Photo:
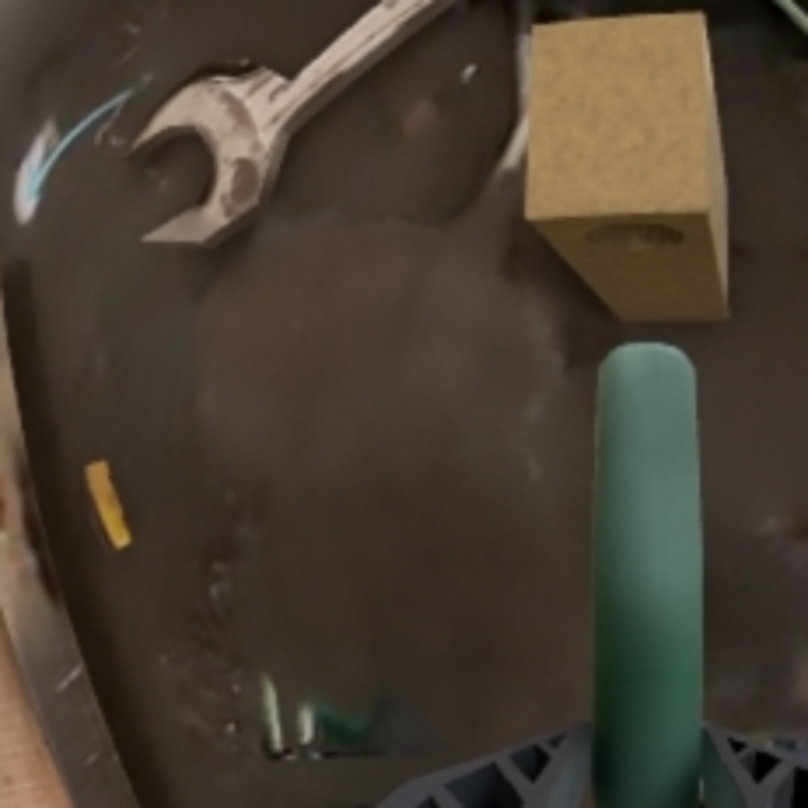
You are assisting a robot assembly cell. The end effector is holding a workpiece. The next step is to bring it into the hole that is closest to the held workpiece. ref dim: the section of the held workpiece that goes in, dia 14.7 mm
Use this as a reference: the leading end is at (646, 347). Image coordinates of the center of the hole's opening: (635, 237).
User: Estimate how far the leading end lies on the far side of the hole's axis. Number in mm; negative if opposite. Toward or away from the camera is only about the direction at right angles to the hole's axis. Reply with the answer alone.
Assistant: -16
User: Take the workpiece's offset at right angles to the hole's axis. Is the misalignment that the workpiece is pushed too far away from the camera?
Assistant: No
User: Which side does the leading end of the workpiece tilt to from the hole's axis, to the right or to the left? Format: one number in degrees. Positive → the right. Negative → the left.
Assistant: 0
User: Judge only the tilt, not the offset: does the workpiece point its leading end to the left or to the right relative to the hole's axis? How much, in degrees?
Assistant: 0°
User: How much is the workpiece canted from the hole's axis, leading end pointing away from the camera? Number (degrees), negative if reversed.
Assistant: +8
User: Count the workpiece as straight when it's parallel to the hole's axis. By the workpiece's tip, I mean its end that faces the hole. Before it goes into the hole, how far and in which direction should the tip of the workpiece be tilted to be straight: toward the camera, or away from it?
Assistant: 8° toward the camera
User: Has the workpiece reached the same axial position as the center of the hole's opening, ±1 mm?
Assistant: no
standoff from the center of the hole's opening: 22 mm
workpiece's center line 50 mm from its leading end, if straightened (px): (642, 679)
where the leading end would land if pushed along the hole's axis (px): (646, 207)
